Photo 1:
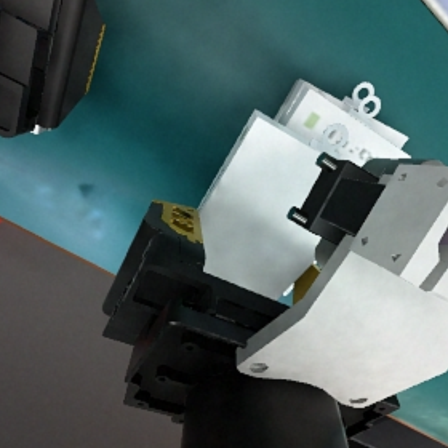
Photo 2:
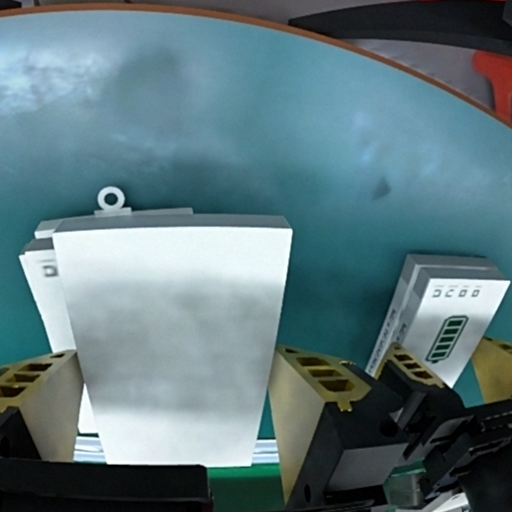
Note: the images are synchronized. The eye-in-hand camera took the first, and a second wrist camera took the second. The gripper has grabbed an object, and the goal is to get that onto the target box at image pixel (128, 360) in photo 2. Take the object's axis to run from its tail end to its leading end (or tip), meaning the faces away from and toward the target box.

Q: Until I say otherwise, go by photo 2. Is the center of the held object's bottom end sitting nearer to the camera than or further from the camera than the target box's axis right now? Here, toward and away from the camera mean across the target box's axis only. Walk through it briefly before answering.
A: Photo 2: leading end at (176, 359), target box at (128, 360)
Photo 1: leading end at (251, 235), target box at (295, 212)
Let g be the gap along the axis, d the offset away from photo 2's camera, and s the offset to the right in photo 2
s ≈ 22.7 mm
In photo 2 it looks -1.5 mm out along the axis: 0.71 g + 0.7 d - 0.06 s = -1.5
In photo 1 it looks 3.6 mm out along the axis: 0.49 g - 0.46 d - 0.74 s = 3.6
Solving: g = 21.2 mm, d = -21.7 mm
Answer: Nearer
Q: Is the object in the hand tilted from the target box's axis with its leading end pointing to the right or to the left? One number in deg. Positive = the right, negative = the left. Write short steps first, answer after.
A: Leading end at (176, 359)
10 mm back along its center line: (175, 375)
If it were straight, that would be at (177, 376)
The difference has a component of 1.5 px to the left
At about 2.39 px/mm, that's 1.5 / 2.39 = 0.6 mm
Its tail end leans asin(0.6 / 10) = 3° that way, so its leading end points to the right
Answer: 3
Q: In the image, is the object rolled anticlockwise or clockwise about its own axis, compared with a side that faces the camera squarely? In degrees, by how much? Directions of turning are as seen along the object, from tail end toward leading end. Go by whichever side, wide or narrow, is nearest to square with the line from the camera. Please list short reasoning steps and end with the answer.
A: Across its leading end, its midline runs from (89, 360) to (264, 358)
Square to the camera, that would run from (88, 357) to (263, 361)
So it's rolled about 3° anticlockwise
Answer: Anticlockwise, 3°
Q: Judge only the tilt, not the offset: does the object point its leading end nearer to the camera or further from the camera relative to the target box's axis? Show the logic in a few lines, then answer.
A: If it were straight, the object would be seen about 45° from end-on
It's seen about 41° from end-on
Its tail end leans 45 - 41 = 4° nearer to the camera, so its leading end points further from the camera
Answer: Further
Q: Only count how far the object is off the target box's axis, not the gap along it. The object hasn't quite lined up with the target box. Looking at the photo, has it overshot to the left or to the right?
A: It has overshot to the right.
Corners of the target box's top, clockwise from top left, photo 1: (310, 86), (413, 157), (286, 297), (200, 257)
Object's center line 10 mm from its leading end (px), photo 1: (252, 245)
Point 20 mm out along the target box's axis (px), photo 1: (301, 227)
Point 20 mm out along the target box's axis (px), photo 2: (126, 389)
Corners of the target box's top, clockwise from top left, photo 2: (23, 251), (210, 241), (200, 430), (79, 433)
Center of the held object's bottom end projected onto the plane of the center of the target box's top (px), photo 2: (174, 328)
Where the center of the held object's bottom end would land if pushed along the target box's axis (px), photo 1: (250, 219)
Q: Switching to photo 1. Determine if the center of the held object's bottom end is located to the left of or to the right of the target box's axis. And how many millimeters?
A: Left, 31.2 mm
